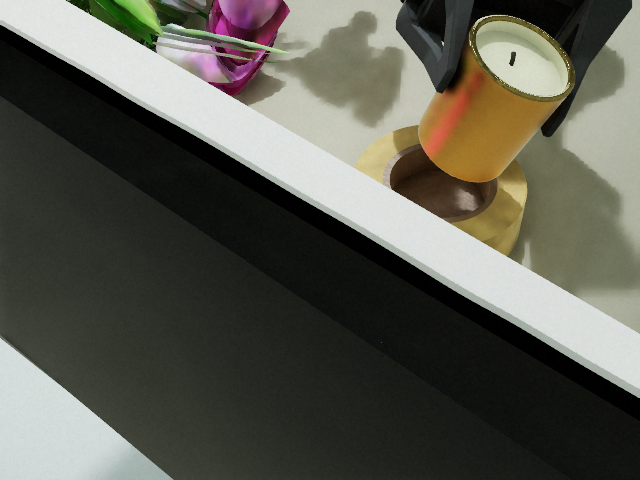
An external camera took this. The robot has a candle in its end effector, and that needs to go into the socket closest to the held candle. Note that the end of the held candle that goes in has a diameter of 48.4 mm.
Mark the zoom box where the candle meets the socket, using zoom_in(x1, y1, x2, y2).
zoom_in(290, 0, 580, 290)
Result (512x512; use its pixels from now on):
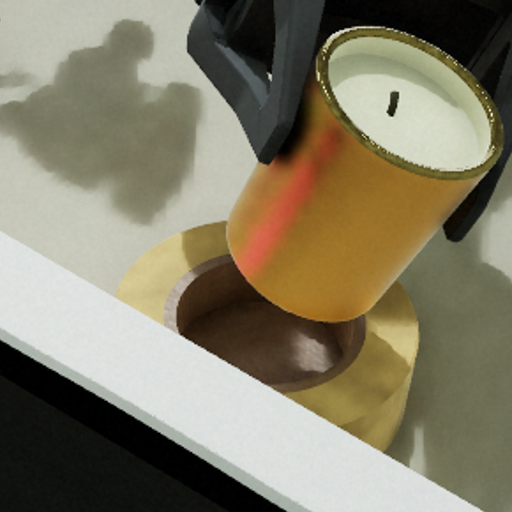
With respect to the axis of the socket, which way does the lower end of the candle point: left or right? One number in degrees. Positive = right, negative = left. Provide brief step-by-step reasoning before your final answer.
Lower end at (301, 258)
50 mm back along its center line: (388, 133)
If it were straight, that would be at (321, 114)
The difference has a component of 68.7 px right
At about 3.97 px/mm, that's 68.7 / 3.97 = 17.3 mm
Its back end leans asin(17.3 / 50) = 20° that way, so its lower end points left
Final answer: -20
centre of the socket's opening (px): (264, 319)
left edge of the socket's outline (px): (176, 308)
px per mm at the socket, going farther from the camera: 2.5
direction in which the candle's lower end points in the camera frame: [-0.34, 0.57, 0.75]
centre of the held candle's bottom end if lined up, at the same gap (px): (272, 256)
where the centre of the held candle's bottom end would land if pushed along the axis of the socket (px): (292, 321)
